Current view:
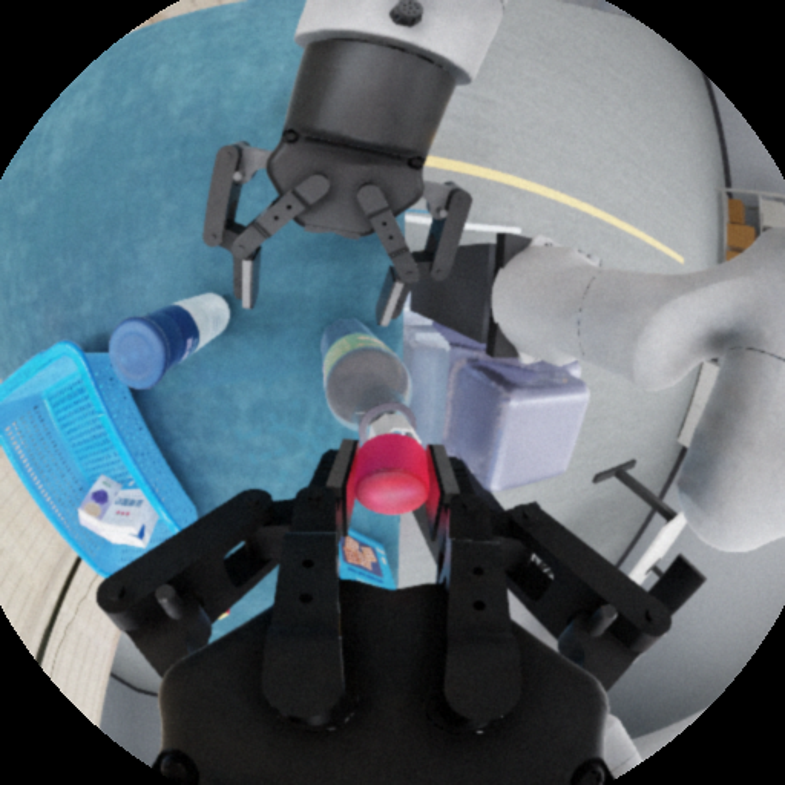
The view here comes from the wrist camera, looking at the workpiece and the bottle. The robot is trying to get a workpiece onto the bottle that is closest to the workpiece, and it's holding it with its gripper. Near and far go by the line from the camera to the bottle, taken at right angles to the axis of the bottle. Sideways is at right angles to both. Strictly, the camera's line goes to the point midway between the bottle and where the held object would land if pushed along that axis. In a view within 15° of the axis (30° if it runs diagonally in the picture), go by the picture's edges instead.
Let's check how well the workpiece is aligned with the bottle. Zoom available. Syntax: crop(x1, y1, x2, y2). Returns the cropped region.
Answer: crop(310, 380, 470, 540)
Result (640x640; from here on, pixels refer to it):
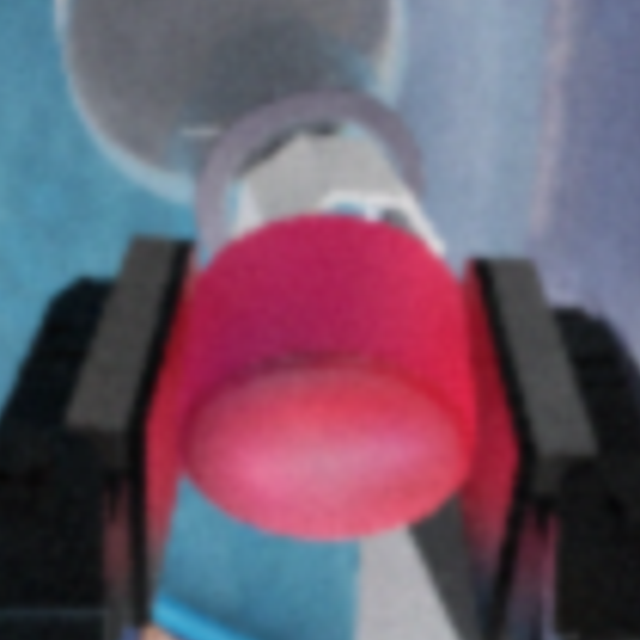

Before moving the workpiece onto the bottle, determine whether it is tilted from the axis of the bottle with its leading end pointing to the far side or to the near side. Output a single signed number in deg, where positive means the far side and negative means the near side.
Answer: -3

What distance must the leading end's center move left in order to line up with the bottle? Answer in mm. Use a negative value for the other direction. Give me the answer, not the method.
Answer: -4.6

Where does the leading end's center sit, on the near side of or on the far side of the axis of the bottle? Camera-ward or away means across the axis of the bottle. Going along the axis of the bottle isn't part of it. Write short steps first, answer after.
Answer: Leading end at (327, 320), bottle at (350, 275)
Gap along the axis ≈ 17.7 mm
Pushed straight on, it lands at (290, 237)
Its miss has a component of 59.5 px to the near side
Scale that way ≈ 6.72 px/mm
Offset = 59.5 / 6.72 = 8.9 mm
Final answer: near side

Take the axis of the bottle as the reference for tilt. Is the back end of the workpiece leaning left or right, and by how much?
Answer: Left, 17°
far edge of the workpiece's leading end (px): (371, 407)
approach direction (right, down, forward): [-0.25, -0.38, 0.89]
